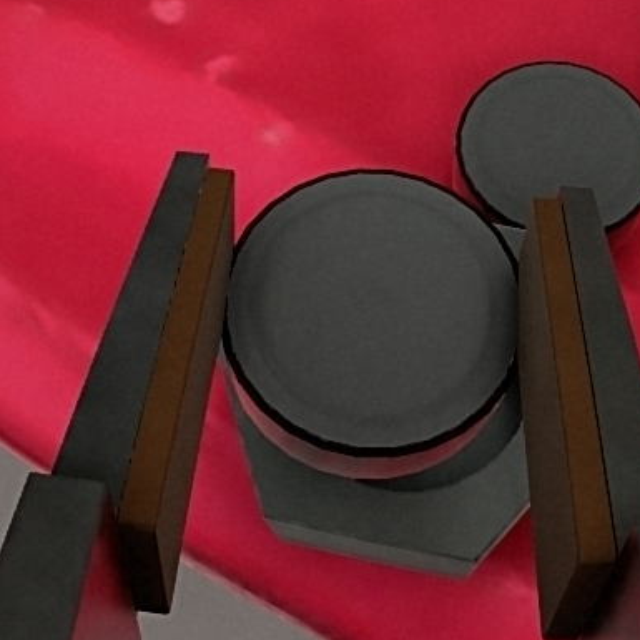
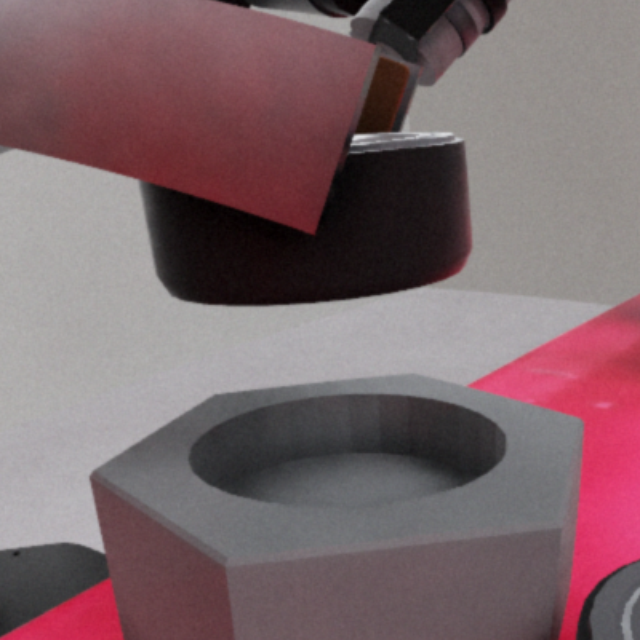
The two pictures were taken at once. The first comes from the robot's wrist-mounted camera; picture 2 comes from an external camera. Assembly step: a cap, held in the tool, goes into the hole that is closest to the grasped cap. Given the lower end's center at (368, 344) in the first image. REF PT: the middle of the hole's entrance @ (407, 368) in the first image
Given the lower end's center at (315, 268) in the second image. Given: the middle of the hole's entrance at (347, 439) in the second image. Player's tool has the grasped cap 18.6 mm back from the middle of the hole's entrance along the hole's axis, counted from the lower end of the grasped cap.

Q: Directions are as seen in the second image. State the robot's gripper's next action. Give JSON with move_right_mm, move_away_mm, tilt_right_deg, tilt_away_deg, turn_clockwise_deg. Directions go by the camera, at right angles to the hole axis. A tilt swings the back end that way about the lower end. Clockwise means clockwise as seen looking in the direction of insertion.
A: {"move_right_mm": 1.9, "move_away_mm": -5.3, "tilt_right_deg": 1, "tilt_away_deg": 4, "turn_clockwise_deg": 0}
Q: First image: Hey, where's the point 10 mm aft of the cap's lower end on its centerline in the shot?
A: (372, 316)
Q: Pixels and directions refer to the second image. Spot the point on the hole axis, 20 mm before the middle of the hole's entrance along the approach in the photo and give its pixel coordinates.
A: (332, 259)
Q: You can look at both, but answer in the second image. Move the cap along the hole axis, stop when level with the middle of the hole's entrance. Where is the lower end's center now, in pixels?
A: (329, 425)
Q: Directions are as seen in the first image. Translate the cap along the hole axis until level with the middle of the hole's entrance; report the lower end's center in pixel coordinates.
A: (371, 387)
